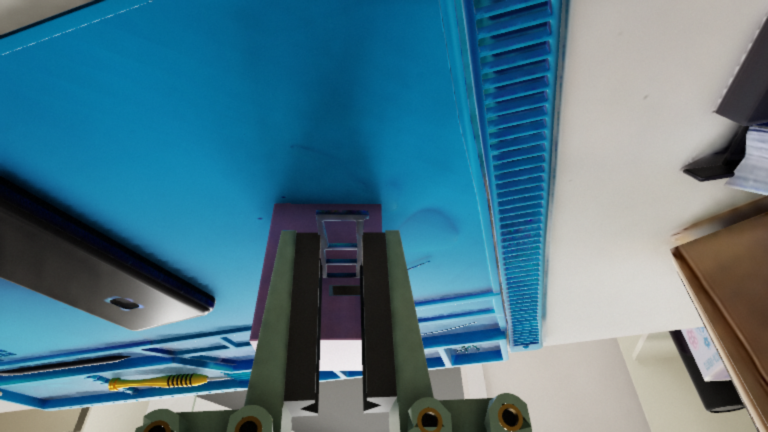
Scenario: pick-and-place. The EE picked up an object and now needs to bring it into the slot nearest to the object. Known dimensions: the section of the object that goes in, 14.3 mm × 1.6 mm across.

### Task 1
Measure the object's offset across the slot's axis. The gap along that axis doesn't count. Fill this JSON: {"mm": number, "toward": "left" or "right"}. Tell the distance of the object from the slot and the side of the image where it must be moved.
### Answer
{"mm": 3.7, "toward": "right"}
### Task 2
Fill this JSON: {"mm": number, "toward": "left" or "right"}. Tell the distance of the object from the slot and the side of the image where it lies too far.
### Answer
{"mm": 3.7, "toward": "left"}
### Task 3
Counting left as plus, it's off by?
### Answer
3.7 mm
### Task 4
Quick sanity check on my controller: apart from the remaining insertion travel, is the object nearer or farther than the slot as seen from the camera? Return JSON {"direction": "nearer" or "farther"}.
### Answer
{"direction": "nearer"}
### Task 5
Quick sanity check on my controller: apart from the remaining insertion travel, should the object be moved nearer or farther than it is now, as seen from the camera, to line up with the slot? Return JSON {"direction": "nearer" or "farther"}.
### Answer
{"direction": "farther"}
